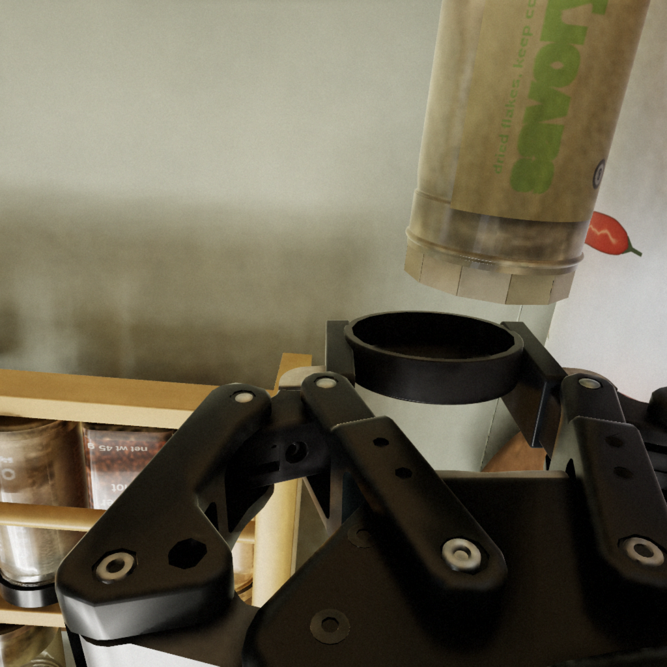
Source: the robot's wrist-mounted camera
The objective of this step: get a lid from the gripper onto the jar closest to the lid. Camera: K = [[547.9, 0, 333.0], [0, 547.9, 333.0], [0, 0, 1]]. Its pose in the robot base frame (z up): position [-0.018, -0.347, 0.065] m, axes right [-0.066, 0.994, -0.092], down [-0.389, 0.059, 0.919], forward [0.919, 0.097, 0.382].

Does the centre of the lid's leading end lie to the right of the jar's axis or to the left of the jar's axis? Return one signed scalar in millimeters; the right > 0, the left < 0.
-11.4
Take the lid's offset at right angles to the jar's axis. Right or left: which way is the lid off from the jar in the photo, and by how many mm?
Left, 11.4 mm
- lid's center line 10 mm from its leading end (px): (428, 365)
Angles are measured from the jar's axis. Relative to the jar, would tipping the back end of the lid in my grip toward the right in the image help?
No
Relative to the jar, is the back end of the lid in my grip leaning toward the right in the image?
Yes
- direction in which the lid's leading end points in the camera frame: [0.02, -0.96, -0.29]
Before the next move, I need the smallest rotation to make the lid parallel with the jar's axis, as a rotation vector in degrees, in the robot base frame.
[3, 6, 0]
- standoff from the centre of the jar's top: 17.3 mm
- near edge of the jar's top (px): (483, 301)
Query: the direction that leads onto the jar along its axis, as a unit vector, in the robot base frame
[0.00, 0.00, -1.00]
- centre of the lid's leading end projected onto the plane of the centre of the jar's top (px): (441, 273)
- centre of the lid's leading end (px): (431, 332)
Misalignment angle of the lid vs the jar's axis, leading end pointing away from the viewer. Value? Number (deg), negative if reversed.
5
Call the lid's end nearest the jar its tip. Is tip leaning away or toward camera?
away
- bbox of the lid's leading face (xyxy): [344, 310, 523, 362]
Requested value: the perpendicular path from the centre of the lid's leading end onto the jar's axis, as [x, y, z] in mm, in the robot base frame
[-0.9, 11.8, 0.0]
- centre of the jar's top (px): (484, 277)
